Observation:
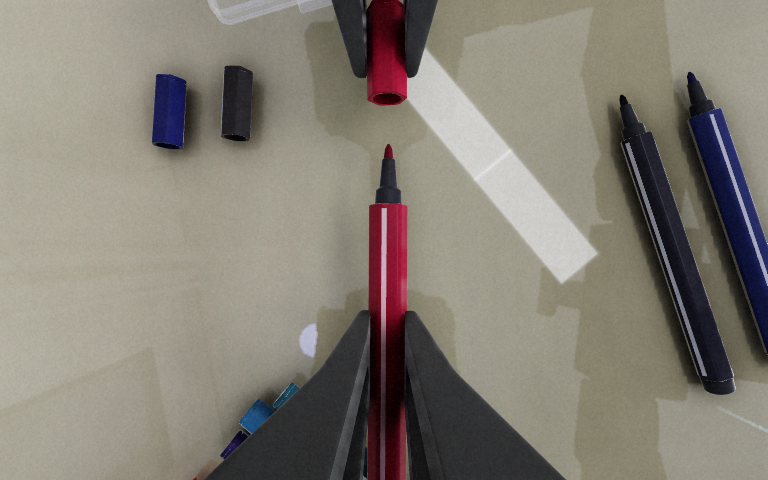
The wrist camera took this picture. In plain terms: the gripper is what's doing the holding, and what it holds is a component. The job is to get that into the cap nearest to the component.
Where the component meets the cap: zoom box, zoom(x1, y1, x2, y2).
zoom(250, 40, 490, 280)
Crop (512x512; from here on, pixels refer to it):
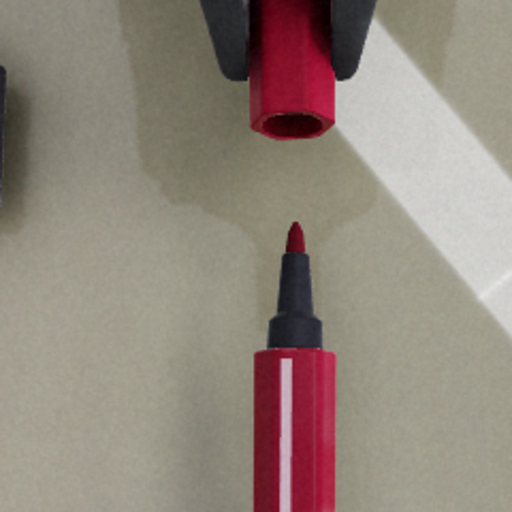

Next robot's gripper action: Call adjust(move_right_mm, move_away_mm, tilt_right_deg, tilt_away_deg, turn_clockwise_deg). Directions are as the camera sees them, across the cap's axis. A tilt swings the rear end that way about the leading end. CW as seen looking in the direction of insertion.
adjust(-0.3, 0.4, 1, 1, 0)

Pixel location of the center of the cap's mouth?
(292, 126)

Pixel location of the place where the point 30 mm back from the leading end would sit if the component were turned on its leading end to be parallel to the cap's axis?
(298, 444)

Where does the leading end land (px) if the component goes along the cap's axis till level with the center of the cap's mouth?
(294, 125)
